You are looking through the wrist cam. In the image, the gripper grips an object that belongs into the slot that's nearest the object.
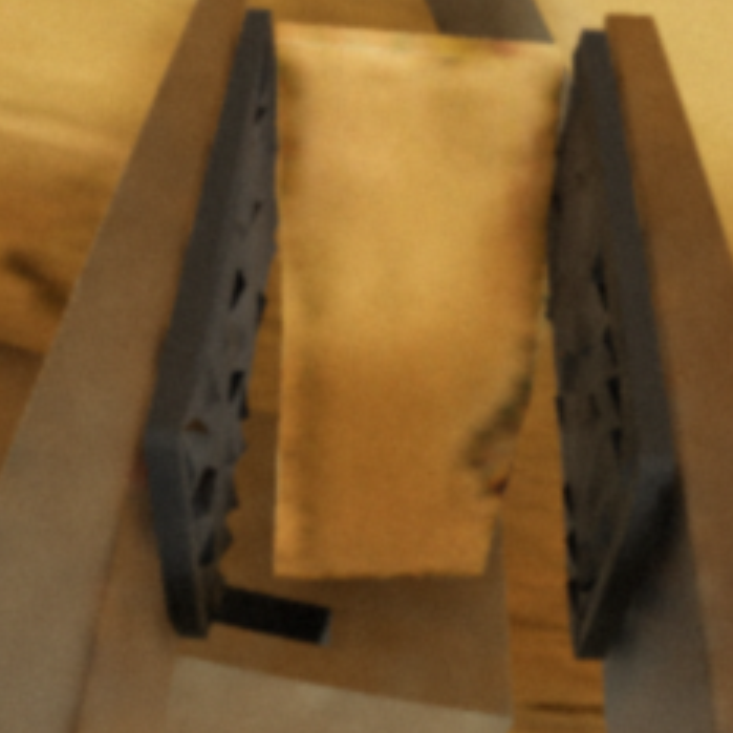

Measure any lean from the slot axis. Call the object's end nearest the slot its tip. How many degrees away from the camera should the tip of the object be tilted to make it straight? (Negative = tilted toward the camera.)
-11°
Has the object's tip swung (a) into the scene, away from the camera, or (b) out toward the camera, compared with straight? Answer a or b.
a
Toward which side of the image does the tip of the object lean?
Right
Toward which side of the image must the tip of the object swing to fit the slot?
Left
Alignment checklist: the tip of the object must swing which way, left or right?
left
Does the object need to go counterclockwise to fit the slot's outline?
No
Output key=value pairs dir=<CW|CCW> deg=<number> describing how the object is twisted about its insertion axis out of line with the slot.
dir=CCW deg=7
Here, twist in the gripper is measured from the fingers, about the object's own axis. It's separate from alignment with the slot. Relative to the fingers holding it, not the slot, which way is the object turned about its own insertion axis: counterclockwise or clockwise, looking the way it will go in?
Counterclockwise
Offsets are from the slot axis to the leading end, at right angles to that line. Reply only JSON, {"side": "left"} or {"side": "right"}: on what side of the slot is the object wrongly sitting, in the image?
{"side": "right"}
